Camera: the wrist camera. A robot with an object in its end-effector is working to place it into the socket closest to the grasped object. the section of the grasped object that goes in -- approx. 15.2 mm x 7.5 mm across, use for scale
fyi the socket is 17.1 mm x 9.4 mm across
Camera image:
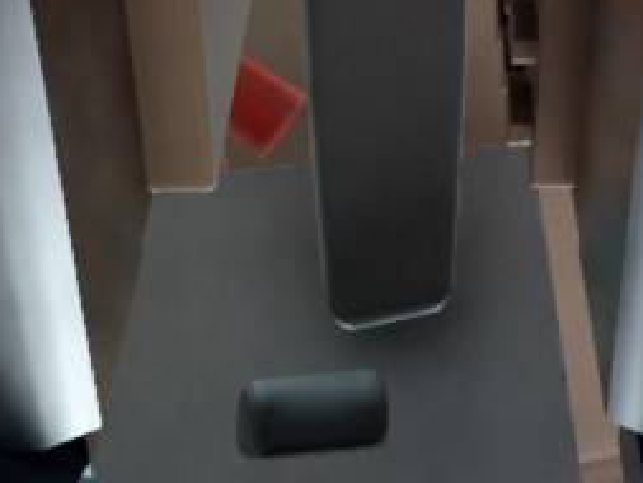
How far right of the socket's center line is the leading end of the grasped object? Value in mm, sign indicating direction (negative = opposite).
+11.3
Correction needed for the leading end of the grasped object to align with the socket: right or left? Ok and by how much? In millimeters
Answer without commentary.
left, 11.3 mm
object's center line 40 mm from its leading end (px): (384, 67)
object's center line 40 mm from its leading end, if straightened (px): (346, 64)
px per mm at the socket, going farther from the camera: 8.1
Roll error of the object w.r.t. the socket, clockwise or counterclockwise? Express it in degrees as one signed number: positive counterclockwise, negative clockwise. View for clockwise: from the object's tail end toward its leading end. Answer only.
+10.5
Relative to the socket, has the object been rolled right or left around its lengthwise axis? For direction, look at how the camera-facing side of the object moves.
right
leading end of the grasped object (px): (388, 299)
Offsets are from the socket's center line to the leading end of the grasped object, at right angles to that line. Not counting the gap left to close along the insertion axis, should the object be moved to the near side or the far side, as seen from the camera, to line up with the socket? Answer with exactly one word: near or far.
near
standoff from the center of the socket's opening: 2.8 mm
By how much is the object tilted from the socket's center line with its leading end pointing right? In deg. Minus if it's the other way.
-5.2
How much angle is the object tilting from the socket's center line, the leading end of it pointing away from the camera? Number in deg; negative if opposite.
+2.1
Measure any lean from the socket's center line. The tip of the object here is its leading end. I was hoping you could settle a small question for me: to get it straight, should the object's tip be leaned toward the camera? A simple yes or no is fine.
Yes
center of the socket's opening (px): (312, 412)
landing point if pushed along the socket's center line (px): (390, 313)
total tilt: 5.6 deg
